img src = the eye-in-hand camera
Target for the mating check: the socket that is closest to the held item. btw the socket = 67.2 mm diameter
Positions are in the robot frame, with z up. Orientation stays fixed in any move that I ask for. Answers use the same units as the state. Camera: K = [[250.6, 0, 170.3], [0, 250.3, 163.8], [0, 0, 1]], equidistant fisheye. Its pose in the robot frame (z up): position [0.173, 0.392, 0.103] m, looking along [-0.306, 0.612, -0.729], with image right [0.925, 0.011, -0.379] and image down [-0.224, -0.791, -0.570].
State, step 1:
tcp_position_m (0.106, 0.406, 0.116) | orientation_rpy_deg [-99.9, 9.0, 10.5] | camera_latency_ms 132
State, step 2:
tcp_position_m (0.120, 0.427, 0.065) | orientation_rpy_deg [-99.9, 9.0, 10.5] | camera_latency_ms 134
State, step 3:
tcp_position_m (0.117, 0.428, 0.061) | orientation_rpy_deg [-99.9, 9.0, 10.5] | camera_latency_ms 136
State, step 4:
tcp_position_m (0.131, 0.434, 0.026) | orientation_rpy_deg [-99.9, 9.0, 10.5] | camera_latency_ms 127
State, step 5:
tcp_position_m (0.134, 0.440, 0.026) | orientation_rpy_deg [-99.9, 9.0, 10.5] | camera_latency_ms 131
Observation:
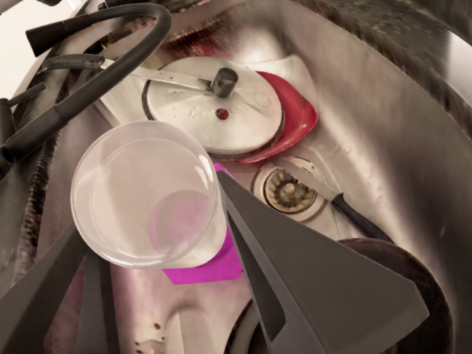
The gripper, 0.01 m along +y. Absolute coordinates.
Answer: (0.134, 0.450, 0.026)
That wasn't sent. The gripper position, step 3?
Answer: (0.117, 0.428, 0.061)
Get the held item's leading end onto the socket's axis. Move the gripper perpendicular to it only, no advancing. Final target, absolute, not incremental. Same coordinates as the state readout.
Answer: (0.138, 0.437, 0.024)
